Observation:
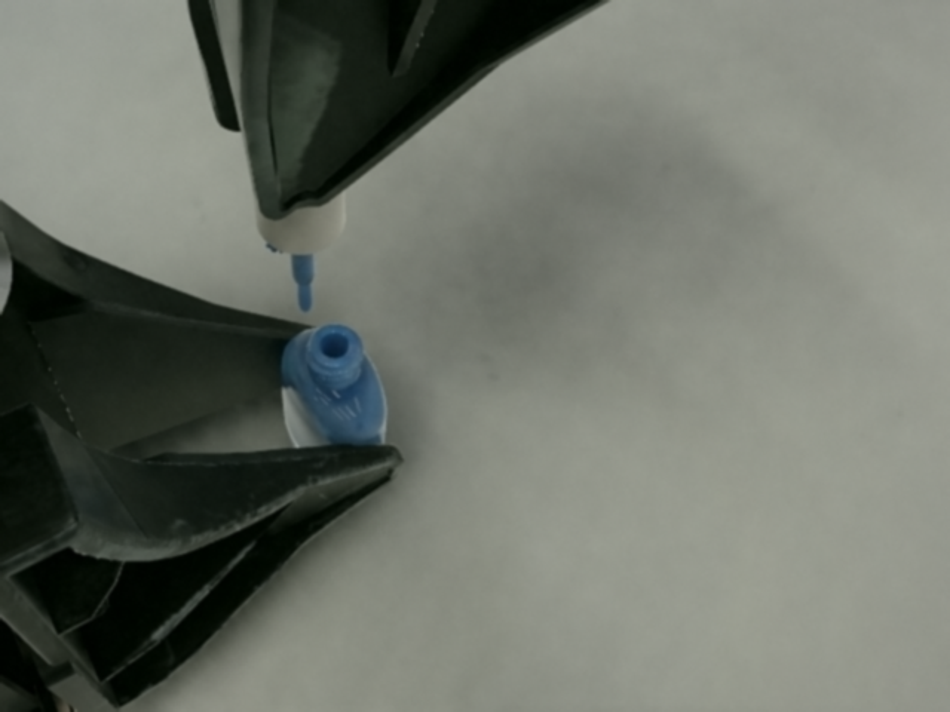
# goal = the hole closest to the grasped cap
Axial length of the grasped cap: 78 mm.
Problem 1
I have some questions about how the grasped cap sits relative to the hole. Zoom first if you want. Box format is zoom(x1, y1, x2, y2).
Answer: zoom(220, 190, 400, 370)
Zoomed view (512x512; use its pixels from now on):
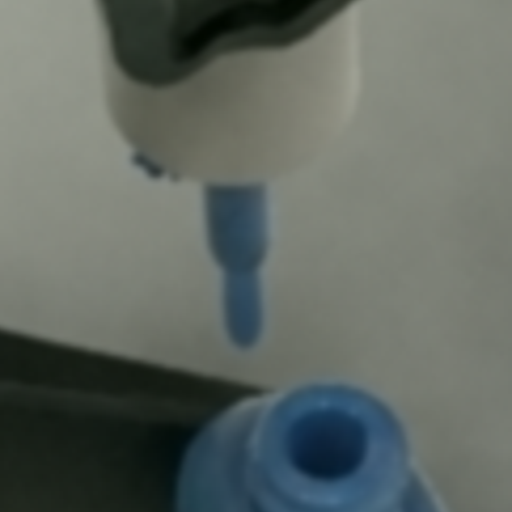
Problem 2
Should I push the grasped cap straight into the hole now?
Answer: Not yet. Move the grasped cap 6 mm right and 8 mm toward the camera. Then slide it straight in.
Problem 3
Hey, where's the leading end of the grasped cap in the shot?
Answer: (244, 342)
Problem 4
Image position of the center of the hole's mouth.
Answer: (327, 442)
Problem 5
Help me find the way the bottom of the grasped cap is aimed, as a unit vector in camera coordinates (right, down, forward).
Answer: [-0.13, 0.46, 0.88]
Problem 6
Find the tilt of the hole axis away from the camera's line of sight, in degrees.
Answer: 28.6
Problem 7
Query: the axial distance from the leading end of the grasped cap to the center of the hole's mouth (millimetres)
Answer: 2
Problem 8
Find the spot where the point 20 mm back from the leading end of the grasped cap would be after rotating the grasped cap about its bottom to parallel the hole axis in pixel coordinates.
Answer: (239, 198)
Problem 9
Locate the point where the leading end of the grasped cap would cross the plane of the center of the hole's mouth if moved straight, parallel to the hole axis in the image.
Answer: (245, 356)
